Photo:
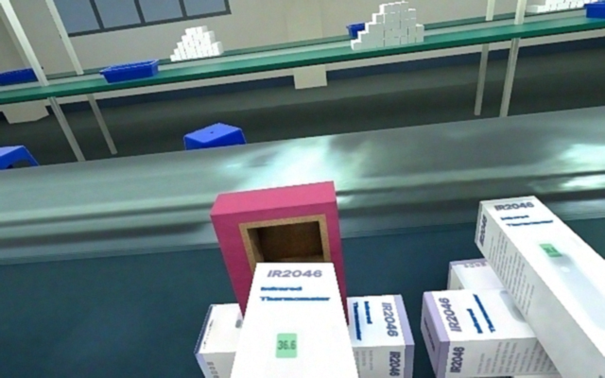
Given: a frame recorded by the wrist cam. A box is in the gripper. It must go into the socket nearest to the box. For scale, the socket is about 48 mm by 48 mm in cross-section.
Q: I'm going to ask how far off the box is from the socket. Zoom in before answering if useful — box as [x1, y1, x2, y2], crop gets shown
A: [200, 148, 430, 378]
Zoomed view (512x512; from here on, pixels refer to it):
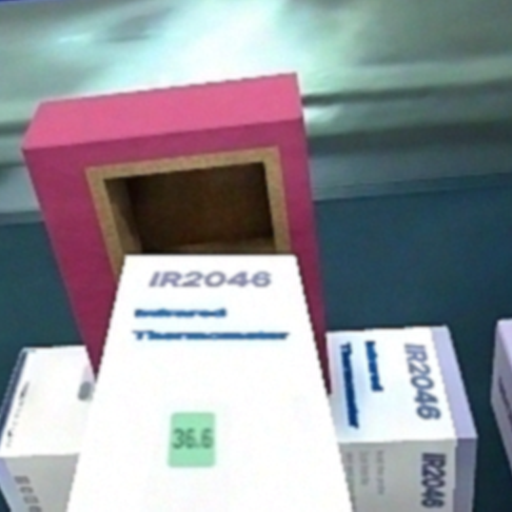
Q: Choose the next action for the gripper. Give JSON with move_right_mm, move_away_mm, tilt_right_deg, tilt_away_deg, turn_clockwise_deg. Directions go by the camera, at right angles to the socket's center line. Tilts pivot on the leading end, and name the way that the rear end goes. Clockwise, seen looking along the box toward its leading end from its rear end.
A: {"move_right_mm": -5.7, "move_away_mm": -13.5, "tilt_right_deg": -1, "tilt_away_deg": 14, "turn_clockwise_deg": -8}
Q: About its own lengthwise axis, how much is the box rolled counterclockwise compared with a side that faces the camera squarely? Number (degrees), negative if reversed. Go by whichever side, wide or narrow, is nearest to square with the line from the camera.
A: 0
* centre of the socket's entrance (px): (195, 233)
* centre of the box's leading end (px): (210, 327)
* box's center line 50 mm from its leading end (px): (209, 453)
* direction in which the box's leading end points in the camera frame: [-0.02, -0.26, 0.96]
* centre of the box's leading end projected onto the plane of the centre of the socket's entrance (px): (212, 267)
